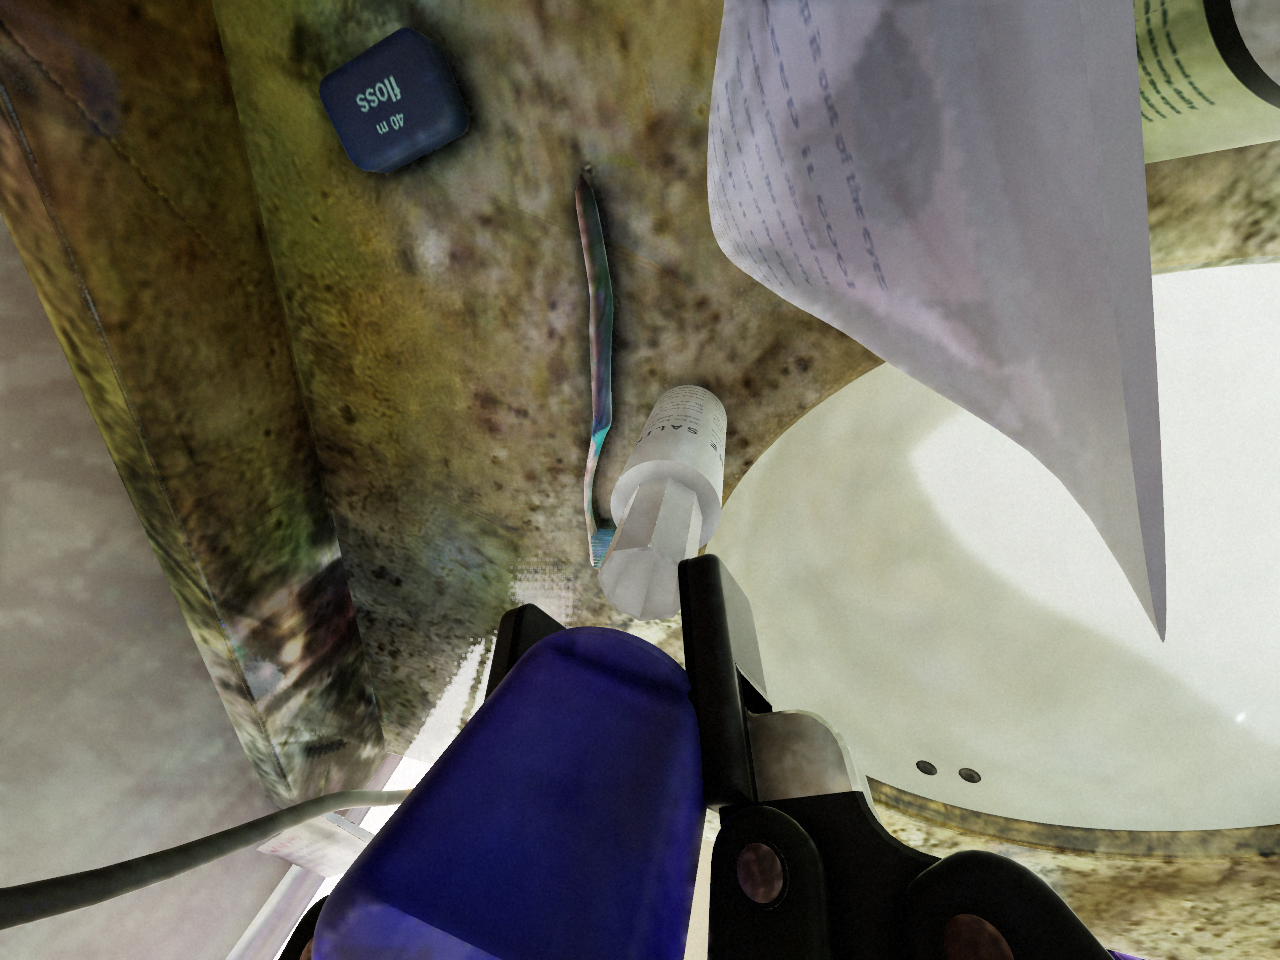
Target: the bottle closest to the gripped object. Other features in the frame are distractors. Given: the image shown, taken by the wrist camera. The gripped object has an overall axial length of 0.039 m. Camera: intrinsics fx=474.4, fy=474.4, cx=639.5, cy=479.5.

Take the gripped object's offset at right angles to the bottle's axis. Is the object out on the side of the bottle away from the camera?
No
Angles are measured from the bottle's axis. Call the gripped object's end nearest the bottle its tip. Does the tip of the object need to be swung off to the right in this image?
No.
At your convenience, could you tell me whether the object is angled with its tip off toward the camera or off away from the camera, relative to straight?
Away
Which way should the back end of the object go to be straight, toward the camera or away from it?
Away from the camera, by 13°.
